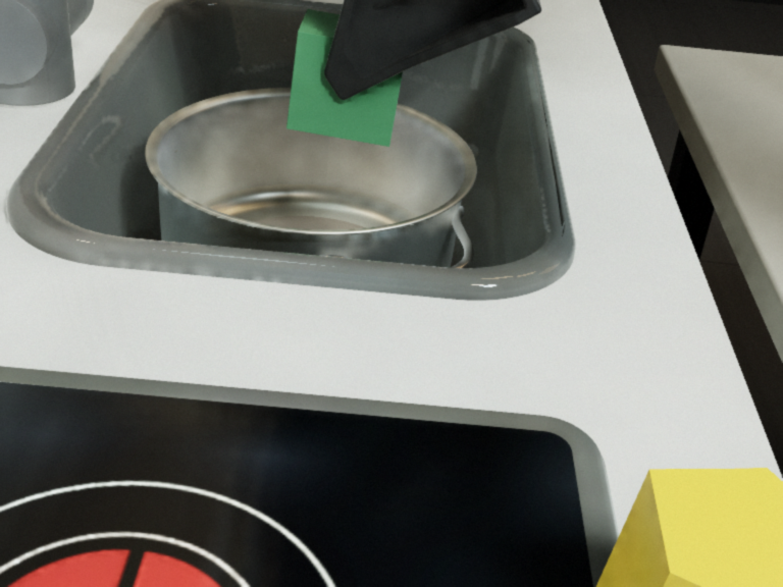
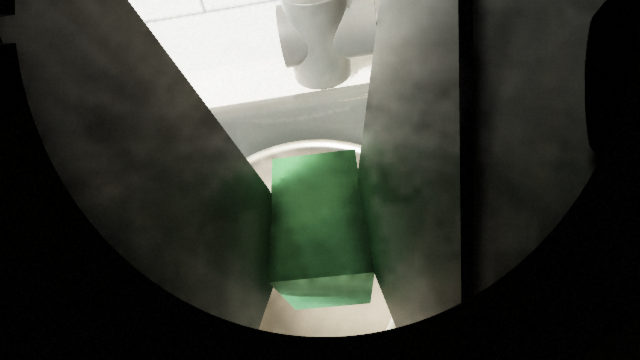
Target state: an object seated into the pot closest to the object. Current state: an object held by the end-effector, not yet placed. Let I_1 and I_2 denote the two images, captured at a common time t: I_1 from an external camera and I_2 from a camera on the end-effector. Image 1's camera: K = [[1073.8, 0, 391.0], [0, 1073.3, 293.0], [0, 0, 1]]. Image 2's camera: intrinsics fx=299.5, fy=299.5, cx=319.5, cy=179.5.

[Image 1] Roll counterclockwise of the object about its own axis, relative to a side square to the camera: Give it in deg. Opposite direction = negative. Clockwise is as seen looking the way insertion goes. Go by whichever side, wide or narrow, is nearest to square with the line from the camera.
-3
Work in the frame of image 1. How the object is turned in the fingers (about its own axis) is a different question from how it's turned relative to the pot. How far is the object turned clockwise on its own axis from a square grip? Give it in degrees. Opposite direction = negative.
1
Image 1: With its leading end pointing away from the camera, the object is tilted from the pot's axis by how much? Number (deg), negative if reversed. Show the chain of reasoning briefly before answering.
If it were straight, the object would be seen about 66° from end-on
It's seen about 66° from end-on
Its back end leans 66 - 66 = 0°
=> 0
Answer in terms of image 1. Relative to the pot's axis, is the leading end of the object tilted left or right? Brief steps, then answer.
Leading end at x=341, y=124
10 mm back along its center line: x=345, y=99
If it were straight, that would be at x=343, y=99
The difference has a component of 2.0 px right
At about 2.7 px/mm, that's 2.0 / 2.7 = 0.7 mm
Its back end leans asin(0.7 / 10) = 4° that way, so its leading end points left
=> Left
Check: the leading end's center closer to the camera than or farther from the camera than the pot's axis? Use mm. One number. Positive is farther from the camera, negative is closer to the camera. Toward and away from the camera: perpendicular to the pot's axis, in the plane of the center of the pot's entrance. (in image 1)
10.5
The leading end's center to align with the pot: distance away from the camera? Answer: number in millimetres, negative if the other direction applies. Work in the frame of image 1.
-10.5
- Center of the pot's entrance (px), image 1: x=313, y=150
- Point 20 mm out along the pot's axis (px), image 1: x=316, y=100
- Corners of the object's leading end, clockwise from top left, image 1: x=296, y=102, x=393, y=119, x=389, y=147, x=286, y=128
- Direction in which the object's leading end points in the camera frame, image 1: [-0.16, 0.83, 0.53]
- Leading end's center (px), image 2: x=328, y=253
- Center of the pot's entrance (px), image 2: x=301, y=242
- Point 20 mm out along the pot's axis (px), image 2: x=292, y=219
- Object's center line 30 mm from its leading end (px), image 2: x=319, y=218
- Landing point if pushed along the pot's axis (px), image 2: x=330, y=260
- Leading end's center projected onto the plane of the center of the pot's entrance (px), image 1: x=340, y=140
